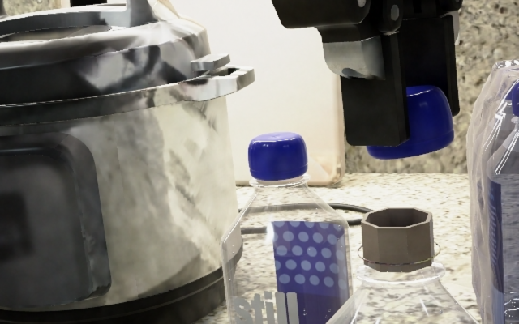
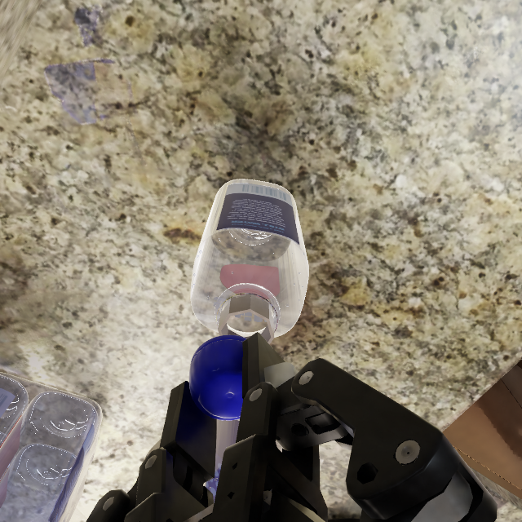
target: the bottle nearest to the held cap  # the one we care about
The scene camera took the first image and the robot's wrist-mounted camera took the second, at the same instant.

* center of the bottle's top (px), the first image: (396, 217)
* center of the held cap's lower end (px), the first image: (411, 148)
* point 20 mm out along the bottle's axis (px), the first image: (393, 164)
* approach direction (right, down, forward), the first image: [0.10, 0.97, 0.23]
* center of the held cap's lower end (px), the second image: (227, 363)
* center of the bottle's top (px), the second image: (246, 334)
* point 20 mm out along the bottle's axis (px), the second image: (244, 357)
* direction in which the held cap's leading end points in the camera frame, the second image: [-0.10, -0.45, 0.89]
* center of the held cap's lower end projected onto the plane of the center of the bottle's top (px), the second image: (231, 333)
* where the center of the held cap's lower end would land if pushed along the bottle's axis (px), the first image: (415, 214)
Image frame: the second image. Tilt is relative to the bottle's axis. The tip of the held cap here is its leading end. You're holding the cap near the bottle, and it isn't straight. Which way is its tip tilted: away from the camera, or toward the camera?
toward
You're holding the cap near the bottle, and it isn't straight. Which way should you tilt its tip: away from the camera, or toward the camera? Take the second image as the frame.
away
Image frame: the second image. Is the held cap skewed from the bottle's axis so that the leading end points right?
no
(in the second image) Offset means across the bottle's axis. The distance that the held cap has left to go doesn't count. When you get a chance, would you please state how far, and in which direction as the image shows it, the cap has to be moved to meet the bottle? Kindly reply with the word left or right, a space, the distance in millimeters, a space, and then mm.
right 7 mm
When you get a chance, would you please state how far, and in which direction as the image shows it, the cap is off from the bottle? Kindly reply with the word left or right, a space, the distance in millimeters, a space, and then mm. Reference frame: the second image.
left 7 mm
